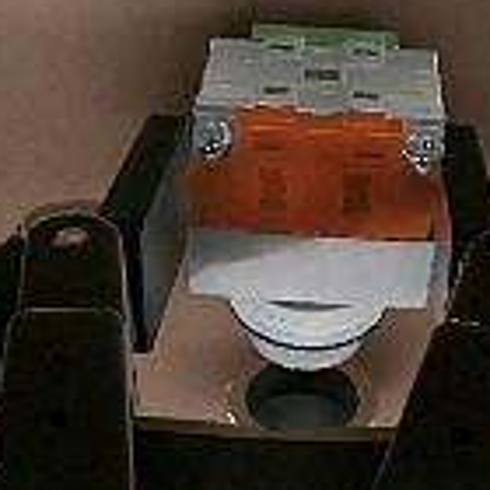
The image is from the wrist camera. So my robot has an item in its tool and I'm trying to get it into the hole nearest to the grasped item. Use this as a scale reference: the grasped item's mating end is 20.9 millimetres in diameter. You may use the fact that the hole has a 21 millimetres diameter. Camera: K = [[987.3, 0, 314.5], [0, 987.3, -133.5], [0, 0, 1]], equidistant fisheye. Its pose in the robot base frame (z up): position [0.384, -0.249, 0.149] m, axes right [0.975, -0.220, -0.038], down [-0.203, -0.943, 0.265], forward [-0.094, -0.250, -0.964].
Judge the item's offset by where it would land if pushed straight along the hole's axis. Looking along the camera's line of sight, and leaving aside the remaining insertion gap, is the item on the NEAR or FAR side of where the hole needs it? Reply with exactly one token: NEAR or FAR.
FAR
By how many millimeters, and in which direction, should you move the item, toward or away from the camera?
2 mm toward the camera
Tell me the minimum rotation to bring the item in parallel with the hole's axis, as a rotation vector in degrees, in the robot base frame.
[-4, 1, 1]
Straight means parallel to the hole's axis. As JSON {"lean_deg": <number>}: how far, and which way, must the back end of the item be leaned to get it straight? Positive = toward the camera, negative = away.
{"lean_deg": -4}
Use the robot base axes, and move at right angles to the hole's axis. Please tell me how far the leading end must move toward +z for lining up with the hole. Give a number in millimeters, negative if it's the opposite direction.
2
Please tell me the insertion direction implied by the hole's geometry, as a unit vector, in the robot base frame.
[-0.26, -0.97, -0.02]
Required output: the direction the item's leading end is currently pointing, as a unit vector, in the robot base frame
[-0.27, -0.96, -0.10]
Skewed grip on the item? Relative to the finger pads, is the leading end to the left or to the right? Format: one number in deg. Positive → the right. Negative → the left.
-3
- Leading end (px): (305, 327)
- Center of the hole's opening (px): (302, 397)
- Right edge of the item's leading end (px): (364, 330)
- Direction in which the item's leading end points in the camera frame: [-0.05, 0.93, 0.36]
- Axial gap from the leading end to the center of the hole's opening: 17 mm
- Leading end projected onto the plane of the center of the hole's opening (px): (302, 390)
